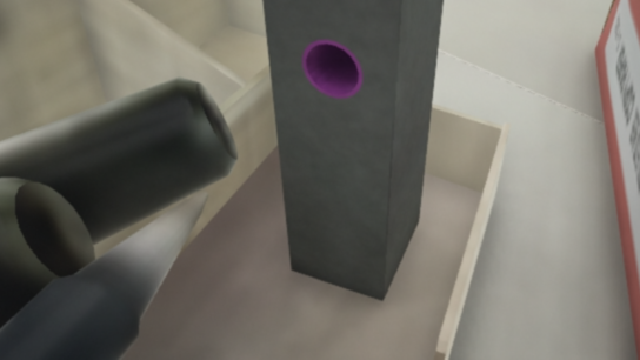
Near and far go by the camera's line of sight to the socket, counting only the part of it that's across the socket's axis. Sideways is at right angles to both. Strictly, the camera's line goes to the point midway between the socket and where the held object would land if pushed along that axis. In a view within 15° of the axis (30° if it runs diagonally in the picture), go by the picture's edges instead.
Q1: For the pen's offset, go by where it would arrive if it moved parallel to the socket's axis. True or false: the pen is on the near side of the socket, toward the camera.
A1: True
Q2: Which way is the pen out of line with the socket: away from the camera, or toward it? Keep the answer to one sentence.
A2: It is out of line toward the camera.
